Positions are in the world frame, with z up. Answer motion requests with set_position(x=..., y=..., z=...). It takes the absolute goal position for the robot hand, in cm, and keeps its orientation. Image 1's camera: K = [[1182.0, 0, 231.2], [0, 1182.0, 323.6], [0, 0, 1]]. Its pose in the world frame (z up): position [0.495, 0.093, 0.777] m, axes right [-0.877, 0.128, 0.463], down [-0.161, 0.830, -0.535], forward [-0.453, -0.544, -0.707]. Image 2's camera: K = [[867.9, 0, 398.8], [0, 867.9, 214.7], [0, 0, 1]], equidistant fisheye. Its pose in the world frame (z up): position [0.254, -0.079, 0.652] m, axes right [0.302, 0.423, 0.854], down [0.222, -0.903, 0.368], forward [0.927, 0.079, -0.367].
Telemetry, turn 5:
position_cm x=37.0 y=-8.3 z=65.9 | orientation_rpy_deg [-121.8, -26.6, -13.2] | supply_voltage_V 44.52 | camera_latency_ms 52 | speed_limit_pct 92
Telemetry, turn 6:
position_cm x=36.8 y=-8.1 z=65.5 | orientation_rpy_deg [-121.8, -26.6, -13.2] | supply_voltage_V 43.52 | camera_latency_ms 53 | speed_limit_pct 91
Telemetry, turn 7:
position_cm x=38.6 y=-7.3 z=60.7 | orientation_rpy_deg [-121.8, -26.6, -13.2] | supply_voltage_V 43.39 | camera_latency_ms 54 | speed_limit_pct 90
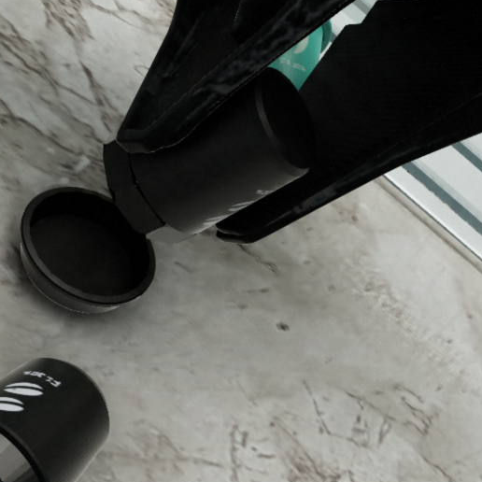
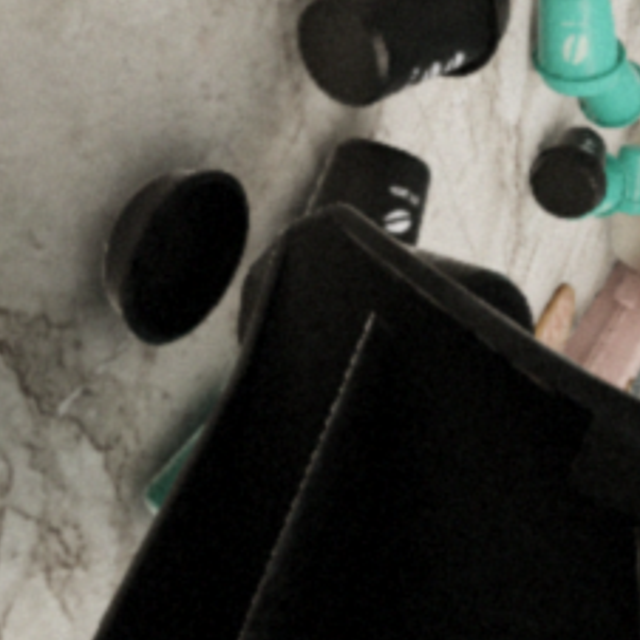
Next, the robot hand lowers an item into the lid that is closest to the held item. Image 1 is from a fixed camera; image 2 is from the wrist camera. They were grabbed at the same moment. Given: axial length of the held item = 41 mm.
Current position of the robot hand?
x=38.6 y=-7.3 z=60.7

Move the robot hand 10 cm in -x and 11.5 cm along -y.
set_position(x=28.6, y=-18.8, z=60.7)

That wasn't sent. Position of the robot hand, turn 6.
x=36.8 y=-8.1 z=65.5
